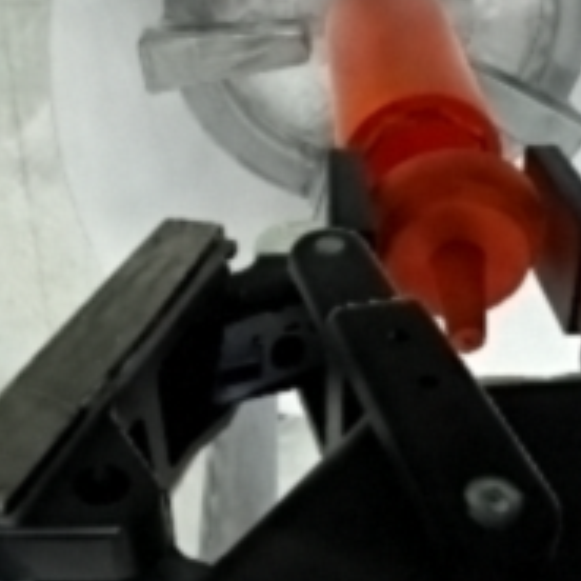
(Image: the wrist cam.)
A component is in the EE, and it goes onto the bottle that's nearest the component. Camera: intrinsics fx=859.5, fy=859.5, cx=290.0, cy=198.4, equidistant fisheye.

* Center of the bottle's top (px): (424, 176)
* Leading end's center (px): (450, 223)
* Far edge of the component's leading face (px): (468, 289)
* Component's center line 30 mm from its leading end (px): (473, 335)
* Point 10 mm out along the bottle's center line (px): (432, 202)
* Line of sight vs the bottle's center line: 32 deg
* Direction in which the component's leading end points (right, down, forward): [0.01, -0.59, 0.81]
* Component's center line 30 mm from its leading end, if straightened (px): (480, 327)
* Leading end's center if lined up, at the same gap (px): (438, 225)
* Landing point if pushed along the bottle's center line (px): (435, 174)
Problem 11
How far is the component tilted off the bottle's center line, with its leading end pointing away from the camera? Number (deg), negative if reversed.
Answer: -3
